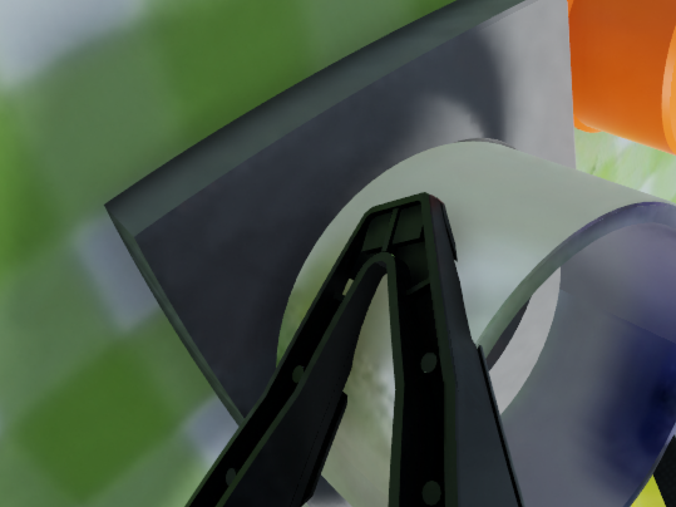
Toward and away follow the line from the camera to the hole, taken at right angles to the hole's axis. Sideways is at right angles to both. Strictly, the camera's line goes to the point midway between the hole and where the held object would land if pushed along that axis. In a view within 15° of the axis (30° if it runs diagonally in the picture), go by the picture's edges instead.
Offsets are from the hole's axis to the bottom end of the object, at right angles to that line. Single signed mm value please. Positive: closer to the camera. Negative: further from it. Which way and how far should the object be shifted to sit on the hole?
-29
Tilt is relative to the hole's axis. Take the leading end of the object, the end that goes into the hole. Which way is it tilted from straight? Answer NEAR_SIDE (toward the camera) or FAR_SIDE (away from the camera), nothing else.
FAR_SIDE
